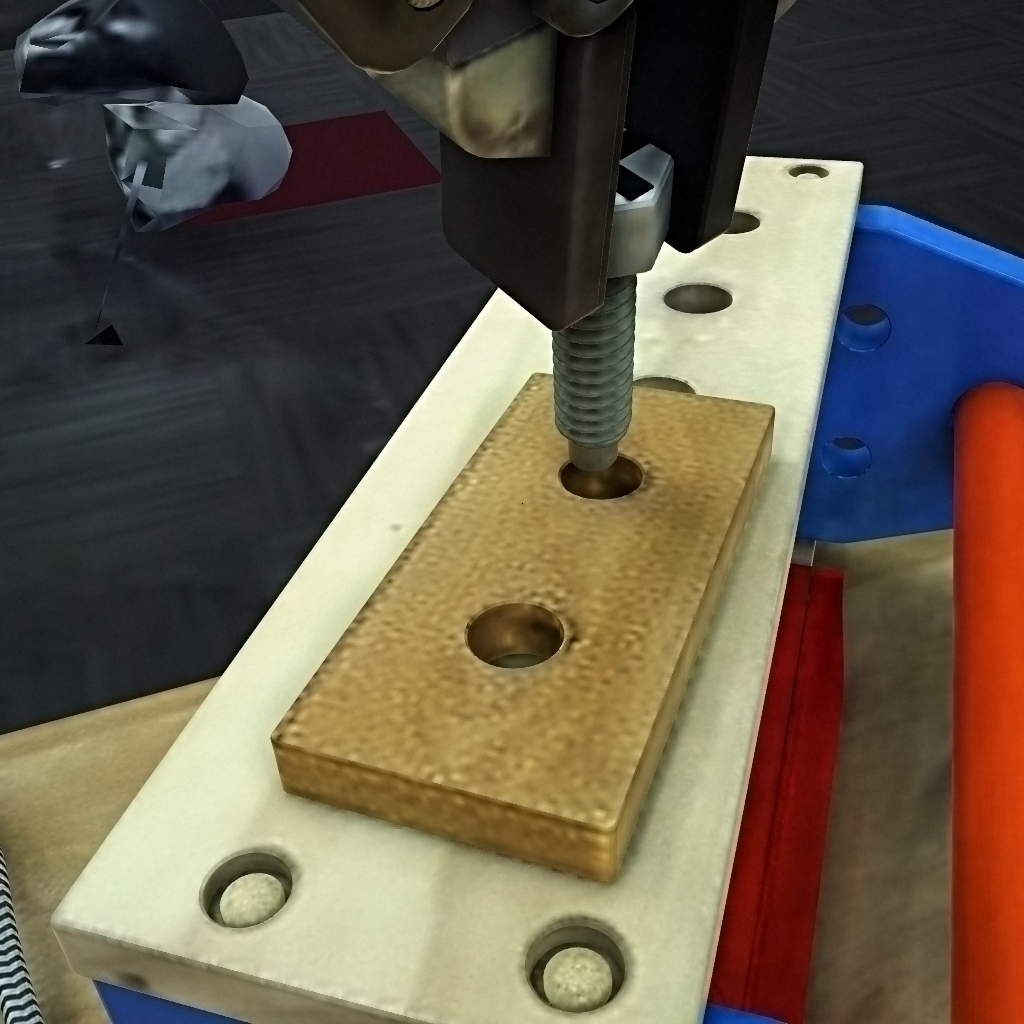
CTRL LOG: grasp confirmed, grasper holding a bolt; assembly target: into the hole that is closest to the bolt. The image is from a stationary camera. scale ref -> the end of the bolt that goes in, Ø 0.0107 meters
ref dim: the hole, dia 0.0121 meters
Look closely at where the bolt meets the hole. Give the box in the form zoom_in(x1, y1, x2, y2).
zoom_in(400, 230, 810, 640)
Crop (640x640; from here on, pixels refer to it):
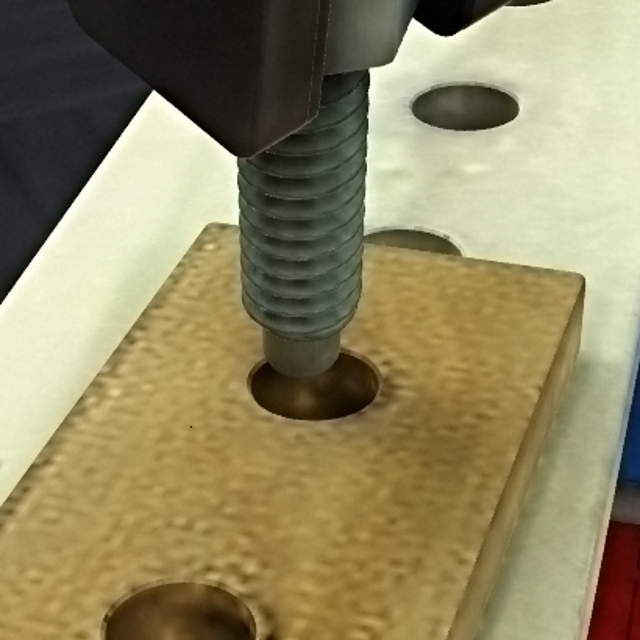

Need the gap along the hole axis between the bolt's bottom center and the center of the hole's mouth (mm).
2 mm

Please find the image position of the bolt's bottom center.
[301, 350]

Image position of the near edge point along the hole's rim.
[315, 419]

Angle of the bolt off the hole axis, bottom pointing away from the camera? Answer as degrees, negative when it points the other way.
+16

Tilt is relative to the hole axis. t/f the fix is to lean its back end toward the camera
false

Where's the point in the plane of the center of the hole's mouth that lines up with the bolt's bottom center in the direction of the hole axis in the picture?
[301, 372]

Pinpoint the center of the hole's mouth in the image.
[314, 381]

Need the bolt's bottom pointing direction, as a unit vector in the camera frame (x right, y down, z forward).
[0.05, 0.61, 0.79]

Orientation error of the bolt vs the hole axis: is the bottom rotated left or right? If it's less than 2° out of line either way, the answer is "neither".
neither

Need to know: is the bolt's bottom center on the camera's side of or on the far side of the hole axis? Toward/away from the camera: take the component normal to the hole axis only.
Far side

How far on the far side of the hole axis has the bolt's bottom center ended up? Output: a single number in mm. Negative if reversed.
+2

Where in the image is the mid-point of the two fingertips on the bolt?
[292, 12]

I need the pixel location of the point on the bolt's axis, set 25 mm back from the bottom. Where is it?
[301, 157]

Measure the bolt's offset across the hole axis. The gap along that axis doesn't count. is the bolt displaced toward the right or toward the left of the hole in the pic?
toward the left

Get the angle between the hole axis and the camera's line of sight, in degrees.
56°

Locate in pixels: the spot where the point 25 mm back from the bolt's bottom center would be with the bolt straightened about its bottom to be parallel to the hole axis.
[297, 110]

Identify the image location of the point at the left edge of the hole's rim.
[249, 382]

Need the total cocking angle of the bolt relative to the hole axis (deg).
16°
